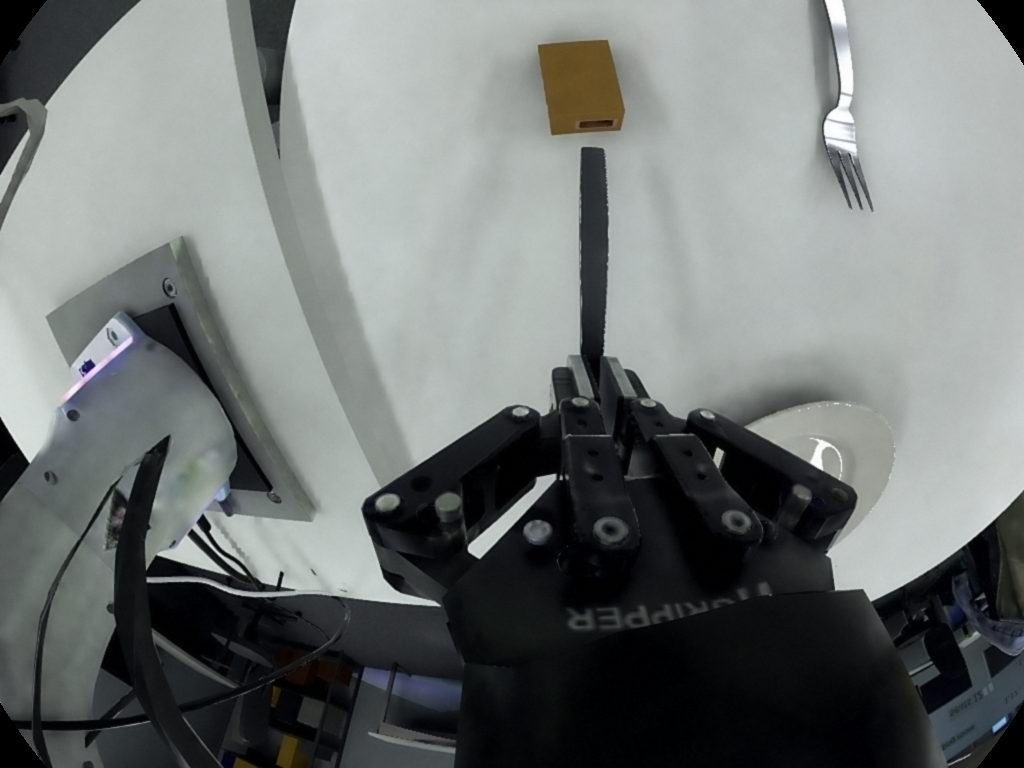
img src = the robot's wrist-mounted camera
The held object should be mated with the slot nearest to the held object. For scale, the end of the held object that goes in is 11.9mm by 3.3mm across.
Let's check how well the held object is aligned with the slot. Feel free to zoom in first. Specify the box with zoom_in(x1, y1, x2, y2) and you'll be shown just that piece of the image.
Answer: zoom_in(520, 40, 710, 230)
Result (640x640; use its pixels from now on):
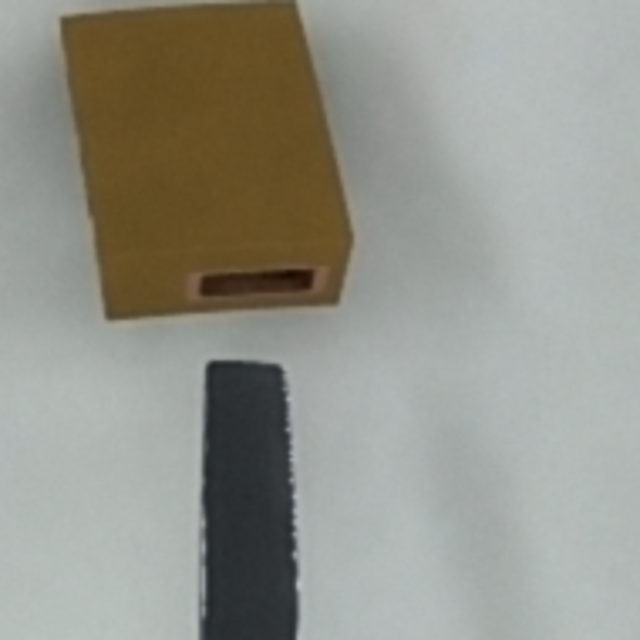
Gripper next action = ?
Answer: Swing the held object's tail end 7 degrees right, pivoting on its leading end. Turn it 5 degrees counterclockwise, as seen from its tail end. Move the held object 3.4 mm right and 3.5 mm farther from the camera. Then slide it straight in.
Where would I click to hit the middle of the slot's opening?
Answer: (257, 283)
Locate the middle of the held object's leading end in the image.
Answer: (245, 366)
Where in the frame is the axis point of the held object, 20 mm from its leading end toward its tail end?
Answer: (248, 507)
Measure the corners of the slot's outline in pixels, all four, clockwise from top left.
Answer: (200, 275), (315, 268), (311, 291), (199, 298)
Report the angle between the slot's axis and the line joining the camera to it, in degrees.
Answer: 61
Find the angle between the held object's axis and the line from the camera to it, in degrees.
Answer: 63
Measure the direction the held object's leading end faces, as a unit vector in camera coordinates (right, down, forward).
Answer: [0.02, -0.99, -0.11]
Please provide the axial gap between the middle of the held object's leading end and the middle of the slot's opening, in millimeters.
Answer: 14.1
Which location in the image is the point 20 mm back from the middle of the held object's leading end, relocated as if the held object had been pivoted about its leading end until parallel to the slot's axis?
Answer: (267, 508)
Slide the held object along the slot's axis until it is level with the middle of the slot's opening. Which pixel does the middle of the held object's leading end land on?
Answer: (228, 274)
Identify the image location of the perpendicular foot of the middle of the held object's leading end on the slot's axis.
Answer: (273, 374)
